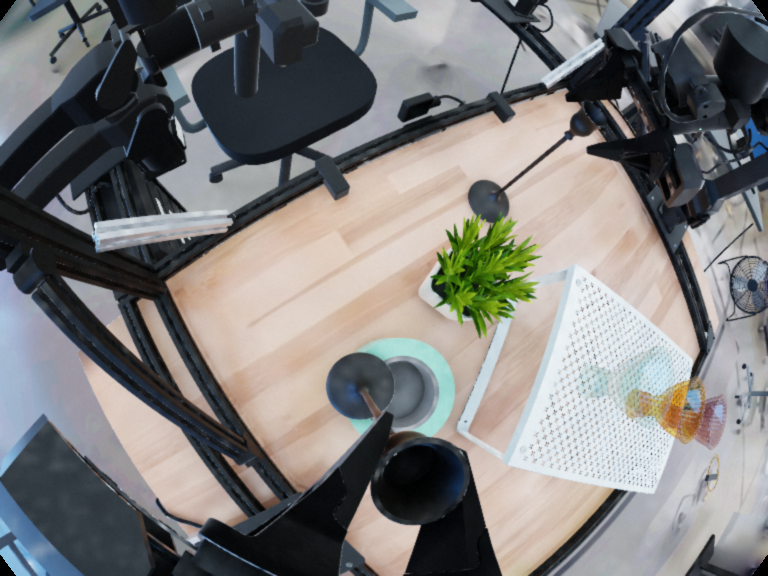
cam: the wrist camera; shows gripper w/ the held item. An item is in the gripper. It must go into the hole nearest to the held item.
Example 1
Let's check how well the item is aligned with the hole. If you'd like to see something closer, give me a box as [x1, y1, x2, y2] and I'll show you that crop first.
[260, 290, 490, 520]
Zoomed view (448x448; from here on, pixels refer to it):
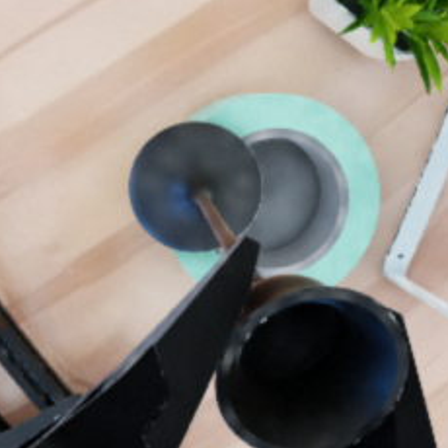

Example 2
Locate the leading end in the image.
[195, 187]

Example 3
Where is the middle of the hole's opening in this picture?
[276, 204]

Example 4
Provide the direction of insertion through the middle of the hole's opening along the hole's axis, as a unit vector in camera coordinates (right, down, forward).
[-0.18, 0.15, 0.97]

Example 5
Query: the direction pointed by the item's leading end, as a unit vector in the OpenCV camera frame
[-0.16, 0.16, 0.98]

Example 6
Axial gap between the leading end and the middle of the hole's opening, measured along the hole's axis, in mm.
Unclear at this size: probably 0 to 31 mm. A closer look would help.

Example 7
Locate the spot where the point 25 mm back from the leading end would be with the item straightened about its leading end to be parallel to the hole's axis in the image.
[201, 194]

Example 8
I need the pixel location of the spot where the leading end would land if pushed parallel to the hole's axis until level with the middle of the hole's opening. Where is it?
[195, 186]

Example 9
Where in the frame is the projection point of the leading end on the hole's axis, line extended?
[277, 205]

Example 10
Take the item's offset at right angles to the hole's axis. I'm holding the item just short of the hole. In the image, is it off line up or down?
up

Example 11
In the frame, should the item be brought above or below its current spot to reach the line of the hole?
Below
